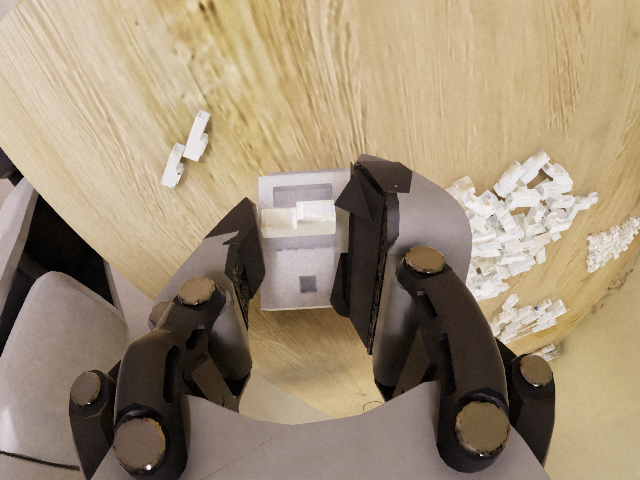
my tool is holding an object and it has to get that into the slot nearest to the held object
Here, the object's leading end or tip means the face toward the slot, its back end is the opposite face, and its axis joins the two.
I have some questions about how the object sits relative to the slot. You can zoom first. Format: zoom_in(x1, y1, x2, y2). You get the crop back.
zoom_in(240, 180, 360, 300)
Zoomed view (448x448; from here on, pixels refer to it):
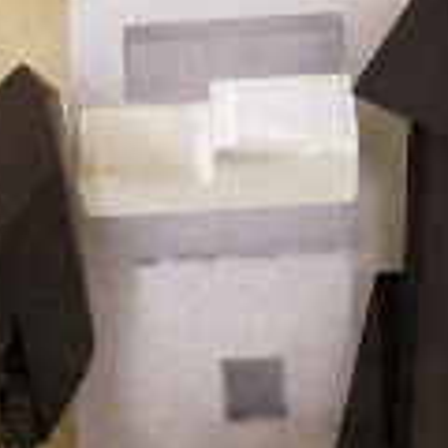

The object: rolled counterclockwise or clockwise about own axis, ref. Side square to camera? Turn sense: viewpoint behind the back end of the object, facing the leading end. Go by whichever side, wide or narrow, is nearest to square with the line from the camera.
clockwise

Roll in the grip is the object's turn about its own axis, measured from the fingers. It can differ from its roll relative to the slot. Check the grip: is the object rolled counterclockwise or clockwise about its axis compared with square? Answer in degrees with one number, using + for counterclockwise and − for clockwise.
0

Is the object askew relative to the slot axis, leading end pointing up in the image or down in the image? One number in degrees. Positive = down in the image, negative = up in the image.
+17

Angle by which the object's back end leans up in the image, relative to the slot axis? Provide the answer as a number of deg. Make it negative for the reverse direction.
+17
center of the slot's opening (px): [242, 215]
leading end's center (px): [220, 172]
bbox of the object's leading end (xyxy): [88, 127, 355, 219]
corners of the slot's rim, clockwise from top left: [126, 182], [354, 167], [361, 250], [129, 264]
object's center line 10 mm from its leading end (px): [213, 111]
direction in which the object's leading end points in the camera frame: [0.01, 0.51, 0.86]
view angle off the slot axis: 14°

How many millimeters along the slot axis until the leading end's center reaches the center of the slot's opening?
Hard to tell from nearly end-on: about 17 to 31 mm. A side view would settle it.
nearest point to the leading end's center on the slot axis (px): [235, 161]
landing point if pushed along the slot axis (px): [229, 225]
